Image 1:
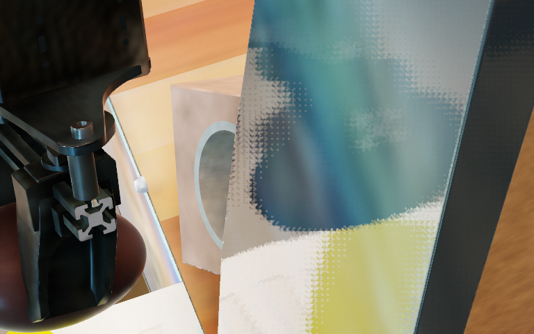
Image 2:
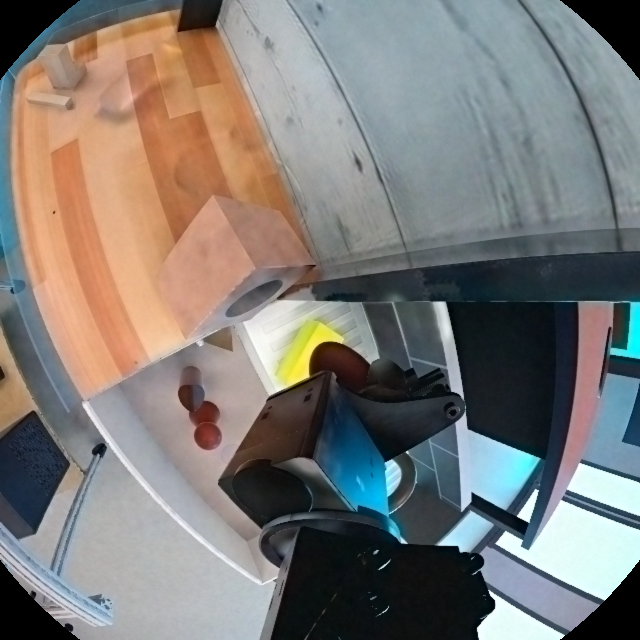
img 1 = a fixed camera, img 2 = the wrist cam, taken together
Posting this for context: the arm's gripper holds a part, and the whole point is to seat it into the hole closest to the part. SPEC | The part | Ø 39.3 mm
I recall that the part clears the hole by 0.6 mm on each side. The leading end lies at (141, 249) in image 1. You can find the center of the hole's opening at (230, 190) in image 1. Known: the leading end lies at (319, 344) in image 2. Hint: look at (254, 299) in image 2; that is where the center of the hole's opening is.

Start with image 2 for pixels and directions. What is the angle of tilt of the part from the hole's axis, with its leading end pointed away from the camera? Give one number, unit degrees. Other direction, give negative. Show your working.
If it were straight, the part would be seen about 90° from end-on
It's seen about 87° from end-on
Its tail end leans 90 - 87 = 3° toward the camera, so its leading end points away from the camera
Final answer: +3
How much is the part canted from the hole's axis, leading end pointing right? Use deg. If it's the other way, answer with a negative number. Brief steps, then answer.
Leading end at (319, 344)
20 mm back along its center line: (337, 372)
If it were straight, that would be at (337, 372)
The difference has a component of 0.3 px left
At about 1.7 px/mm, that's 0.3 / 1.7 = 0.2 mm
Its tail end leans asin(0.2 / 20) = 1° that way, so its leading end points right
Final answer: +1
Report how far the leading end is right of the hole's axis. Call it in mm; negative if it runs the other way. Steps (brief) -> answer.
Leading end at (319, 344), hole at (254, 299)
Gap along the axis ≈ 43.5 mm
Pushed straight in, it lands at (280, 282)
Its miss has a component of 30.8 px right
Scale that way ≈ 1.65 px/mm
Offset = 30.8 / 1.65 = 18.7 mm
Final answer: +18.7
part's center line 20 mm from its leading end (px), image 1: (84, 258)
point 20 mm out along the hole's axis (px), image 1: (178, 199)
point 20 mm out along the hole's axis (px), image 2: (271, 327)
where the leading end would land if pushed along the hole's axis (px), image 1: (258, 225)
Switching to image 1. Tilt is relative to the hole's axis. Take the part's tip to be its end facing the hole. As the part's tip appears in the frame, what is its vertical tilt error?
Tip tilted down
